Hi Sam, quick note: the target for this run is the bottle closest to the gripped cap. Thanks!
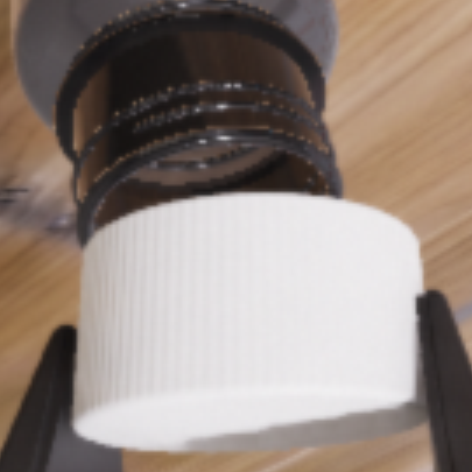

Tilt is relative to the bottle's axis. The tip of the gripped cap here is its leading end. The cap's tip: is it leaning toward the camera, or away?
toward
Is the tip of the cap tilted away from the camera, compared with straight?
No
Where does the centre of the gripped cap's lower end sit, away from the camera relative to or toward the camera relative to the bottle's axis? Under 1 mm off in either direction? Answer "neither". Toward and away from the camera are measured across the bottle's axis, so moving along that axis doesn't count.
toward
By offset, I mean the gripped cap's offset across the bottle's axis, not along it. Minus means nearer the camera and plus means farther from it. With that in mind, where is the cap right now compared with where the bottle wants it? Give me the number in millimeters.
-4 mm
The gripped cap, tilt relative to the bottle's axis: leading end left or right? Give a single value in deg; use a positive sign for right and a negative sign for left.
10
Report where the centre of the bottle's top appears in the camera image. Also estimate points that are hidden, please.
(215, 224)
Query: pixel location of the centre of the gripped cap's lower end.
(253, 259)
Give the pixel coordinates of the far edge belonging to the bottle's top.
(230, 289)
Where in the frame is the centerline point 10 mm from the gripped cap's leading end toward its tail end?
(255, 347)
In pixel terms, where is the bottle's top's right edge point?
(347, 196)
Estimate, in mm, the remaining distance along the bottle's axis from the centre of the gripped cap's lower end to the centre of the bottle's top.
8 mm
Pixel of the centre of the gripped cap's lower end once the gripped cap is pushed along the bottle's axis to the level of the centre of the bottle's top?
(239, 199)
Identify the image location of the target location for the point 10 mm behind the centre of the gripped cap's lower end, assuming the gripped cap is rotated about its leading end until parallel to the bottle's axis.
(270, 339)
